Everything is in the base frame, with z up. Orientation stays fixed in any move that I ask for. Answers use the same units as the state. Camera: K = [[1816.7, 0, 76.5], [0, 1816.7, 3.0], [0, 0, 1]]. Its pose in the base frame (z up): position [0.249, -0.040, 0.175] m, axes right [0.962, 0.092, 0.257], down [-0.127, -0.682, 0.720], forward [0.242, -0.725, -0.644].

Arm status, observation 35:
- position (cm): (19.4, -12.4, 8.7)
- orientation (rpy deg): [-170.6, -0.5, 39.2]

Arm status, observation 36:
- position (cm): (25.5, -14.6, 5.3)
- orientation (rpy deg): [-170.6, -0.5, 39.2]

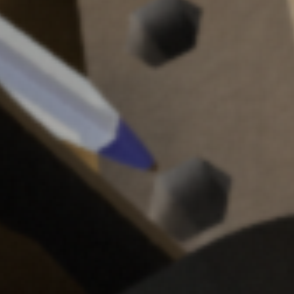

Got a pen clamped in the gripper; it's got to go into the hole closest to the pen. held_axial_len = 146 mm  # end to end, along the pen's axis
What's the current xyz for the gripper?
(25.5, -14.6, 5.3)
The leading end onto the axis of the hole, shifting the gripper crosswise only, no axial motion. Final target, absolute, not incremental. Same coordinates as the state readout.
(25.7, -14.5, 5.6)
